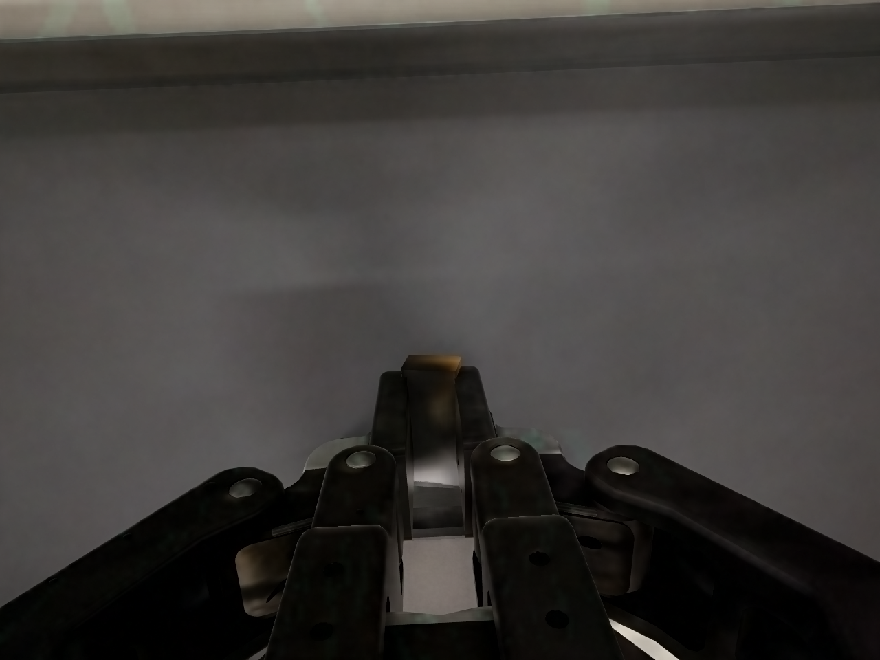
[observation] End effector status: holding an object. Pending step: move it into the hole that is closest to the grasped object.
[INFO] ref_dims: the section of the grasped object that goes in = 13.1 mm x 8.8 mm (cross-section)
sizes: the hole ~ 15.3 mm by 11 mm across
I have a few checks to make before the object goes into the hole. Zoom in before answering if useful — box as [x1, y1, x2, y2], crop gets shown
[280, 290, 580, 590]
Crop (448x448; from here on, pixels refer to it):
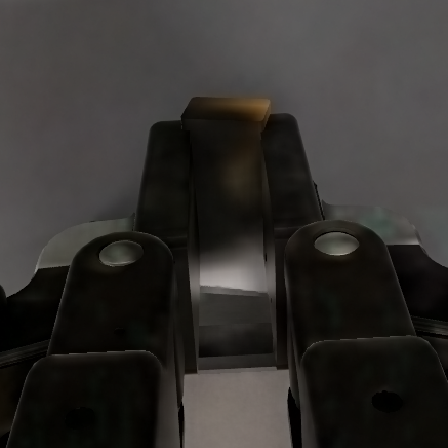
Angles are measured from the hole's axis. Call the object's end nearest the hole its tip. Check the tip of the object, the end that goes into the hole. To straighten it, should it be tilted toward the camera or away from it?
Toward the camera
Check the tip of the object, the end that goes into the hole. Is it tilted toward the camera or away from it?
Away from it
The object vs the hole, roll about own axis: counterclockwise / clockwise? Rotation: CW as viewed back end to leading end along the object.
Clockwise
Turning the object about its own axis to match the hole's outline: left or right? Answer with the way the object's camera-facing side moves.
Right
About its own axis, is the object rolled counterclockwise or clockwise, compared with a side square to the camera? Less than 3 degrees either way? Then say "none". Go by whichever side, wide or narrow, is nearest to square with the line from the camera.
Clockwise
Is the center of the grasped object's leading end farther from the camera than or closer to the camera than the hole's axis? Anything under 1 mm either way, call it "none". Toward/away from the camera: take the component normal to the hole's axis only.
Farther
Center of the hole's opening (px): (228, 339)
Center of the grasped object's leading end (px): (234, 279)
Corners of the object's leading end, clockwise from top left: (202, 262), (276, 267), (269, 297), (192, 292)
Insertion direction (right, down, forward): [0.05, 0.99, 0.16]
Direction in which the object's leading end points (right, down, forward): [0.04, 0.94, 0.35]
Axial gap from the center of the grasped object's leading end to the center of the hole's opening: 7.8 mm
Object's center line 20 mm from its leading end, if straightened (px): (228, 166)
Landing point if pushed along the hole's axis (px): (237, 322)
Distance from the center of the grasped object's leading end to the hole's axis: 6.3 mm
